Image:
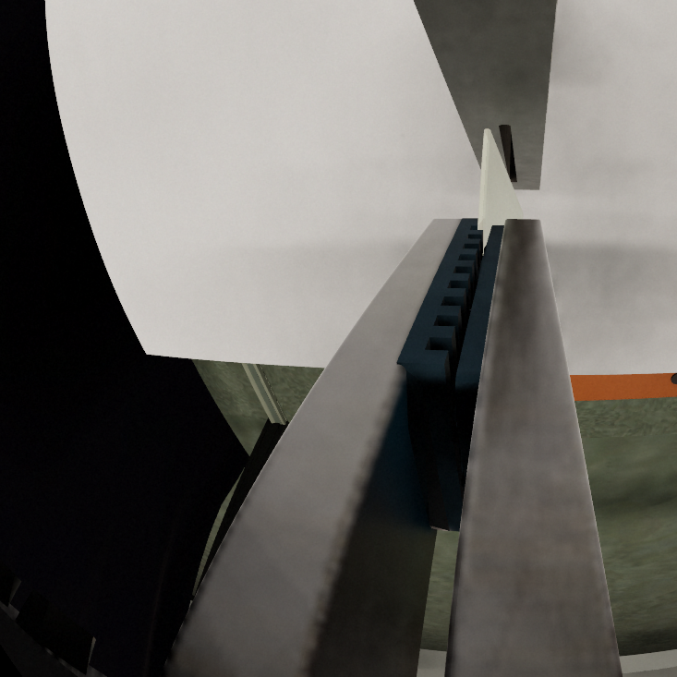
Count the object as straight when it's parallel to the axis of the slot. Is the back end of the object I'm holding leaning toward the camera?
Yes.
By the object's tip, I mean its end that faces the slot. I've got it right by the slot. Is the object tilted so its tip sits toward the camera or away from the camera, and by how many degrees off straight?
Tip away from the camera, 9°
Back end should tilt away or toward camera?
away
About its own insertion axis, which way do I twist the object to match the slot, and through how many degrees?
Clockwise, through 7 degrees.
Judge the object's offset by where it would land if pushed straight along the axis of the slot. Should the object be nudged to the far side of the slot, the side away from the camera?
Yes
